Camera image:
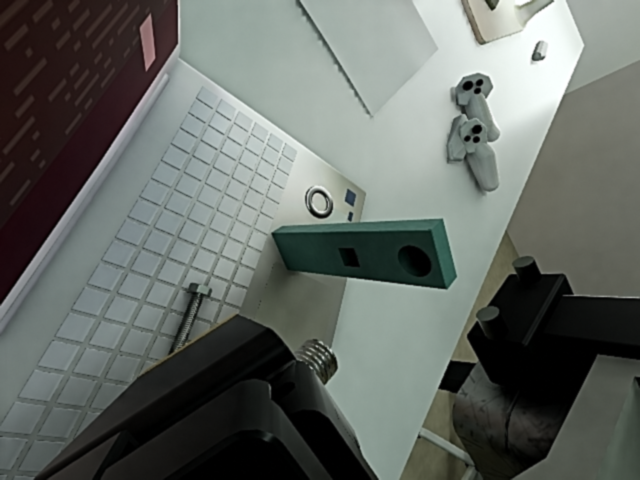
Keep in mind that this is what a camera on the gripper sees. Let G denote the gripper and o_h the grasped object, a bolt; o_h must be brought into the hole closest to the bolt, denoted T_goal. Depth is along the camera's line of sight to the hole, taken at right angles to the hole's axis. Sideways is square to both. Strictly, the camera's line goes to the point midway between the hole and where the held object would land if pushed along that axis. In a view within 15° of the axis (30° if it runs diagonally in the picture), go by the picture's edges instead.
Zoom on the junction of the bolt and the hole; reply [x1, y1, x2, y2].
[240, 190, 470, 420]
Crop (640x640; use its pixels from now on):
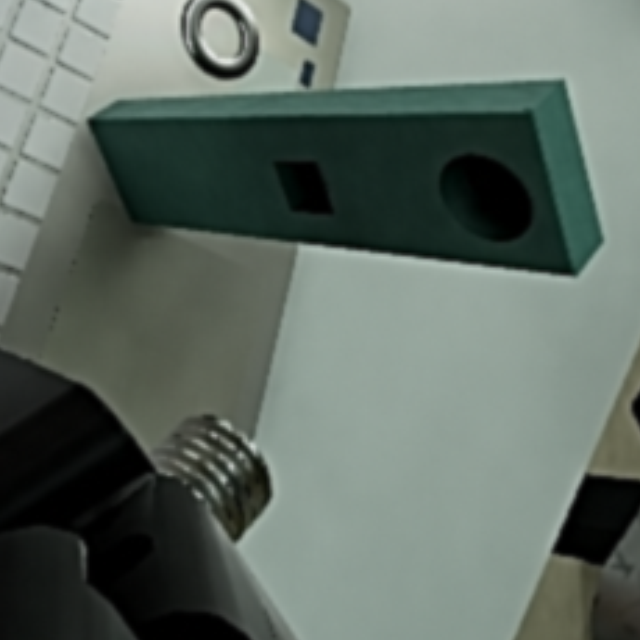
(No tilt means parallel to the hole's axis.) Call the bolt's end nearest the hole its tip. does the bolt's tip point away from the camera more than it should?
yes
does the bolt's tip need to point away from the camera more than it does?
no
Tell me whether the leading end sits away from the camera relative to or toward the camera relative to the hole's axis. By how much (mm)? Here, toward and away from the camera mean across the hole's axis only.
0.1 mm toward
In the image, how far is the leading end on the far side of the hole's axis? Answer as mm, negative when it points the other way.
-0.1
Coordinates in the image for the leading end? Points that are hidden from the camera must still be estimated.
x=230, y=458
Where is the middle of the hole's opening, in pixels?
x=484, y=198
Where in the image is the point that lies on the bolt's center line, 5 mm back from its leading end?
x=211, y=478
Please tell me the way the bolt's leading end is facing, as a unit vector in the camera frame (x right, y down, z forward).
[0.61, -0.41, 0.68]
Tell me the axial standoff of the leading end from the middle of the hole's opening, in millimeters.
86.0
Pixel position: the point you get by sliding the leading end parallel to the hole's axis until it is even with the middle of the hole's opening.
x=482, y=196
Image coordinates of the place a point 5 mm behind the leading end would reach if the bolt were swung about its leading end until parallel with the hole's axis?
x=210, y=479
